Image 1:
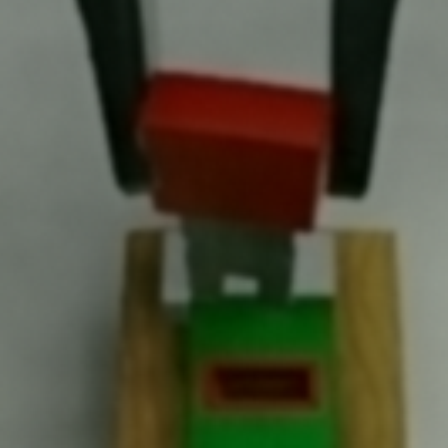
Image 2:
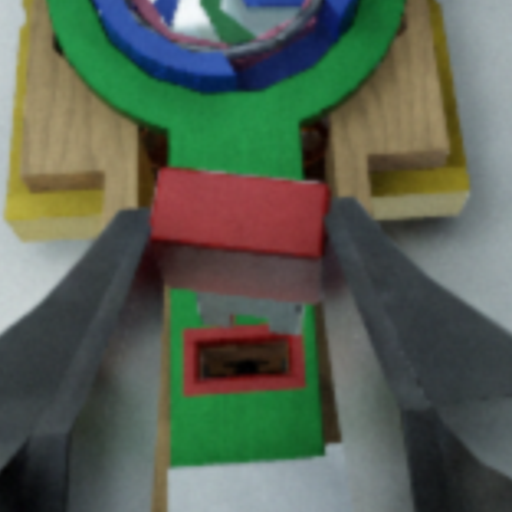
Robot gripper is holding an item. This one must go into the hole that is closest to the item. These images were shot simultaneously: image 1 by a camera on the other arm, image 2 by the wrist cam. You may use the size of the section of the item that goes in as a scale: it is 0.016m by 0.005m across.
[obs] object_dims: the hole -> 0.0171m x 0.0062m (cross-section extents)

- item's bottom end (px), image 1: x=242, y=300
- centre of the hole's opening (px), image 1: x=261, y=384
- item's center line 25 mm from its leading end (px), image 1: x=239, y=220
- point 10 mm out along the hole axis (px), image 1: x=260, y=361
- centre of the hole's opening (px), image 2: x=243, y=358
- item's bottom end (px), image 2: x=254, y=320
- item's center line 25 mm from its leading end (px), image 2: x=248, y=275
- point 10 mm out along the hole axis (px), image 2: x=241, y=347
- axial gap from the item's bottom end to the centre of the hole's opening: 32.3 mm
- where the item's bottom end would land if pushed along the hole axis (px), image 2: x=258, y=357
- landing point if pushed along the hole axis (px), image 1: x=245, y=384

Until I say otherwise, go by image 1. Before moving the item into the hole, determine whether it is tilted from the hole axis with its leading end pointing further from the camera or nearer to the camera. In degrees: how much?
3 degrees further

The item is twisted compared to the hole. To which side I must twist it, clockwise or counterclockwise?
Counterclockwise

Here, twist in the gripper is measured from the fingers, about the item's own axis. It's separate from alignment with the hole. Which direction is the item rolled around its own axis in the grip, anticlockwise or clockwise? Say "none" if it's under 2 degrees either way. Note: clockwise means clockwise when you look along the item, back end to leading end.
clockwise

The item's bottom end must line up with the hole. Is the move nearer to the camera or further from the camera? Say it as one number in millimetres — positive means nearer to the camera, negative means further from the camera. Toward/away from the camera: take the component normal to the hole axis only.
0.1

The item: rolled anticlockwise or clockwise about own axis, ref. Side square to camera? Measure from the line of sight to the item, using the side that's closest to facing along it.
clockwise

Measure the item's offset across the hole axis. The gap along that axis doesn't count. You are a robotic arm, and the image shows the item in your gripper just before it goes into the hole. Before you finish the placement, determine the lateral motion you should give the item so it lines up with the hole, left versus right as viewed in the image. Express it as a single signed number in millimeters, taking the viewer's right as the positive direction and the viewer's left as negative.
+2.8 mm

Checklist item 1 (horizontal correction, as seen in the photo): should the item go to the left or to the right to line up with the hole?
Right

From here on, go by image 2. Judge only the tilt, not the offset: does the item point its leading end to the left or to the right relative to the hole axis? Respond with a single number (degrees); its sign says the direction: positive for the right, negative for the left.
1
